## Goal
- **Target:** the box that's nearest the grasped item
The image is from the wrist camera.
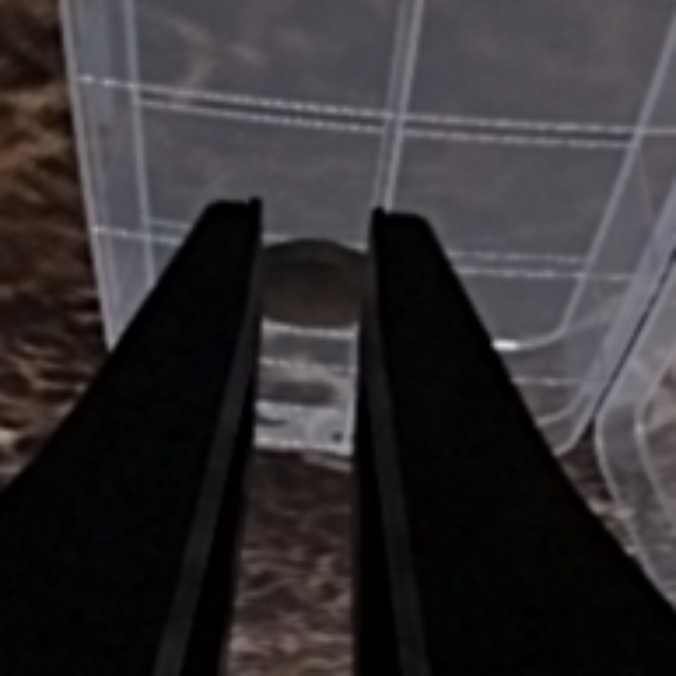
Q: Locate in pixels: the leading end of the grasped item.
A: (314, 264)
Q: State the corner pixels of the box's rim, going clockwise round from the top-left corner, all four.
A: (77, 79), (397, 118), (374, 262), (96, 227)
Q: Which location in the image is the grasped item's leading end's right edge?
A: (380, 271)
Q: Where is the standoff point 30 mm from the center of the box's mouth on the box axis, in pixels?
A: (182, 445)
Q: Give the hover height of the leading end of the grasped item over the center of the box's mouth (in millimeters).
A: 11
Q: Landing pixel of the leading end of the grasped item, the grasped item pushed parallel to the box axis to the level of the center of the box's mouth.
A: (325, 175)
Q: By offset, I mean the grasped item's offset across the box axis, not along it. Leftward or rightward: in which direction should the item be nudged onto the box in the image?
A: Leftward
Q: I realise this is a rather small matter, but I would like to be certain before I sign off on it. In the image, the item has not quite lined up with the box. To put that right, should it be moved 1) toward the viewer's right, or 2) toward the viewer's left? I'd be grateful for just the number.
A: 2
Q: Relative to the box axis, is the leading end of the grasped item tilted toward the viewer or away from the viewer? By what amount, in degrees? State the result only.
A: 0°
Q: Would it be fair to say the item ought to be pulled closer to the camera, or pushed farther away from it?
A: pushed
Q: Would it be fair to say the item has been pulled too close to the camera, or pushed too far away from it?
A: pulled
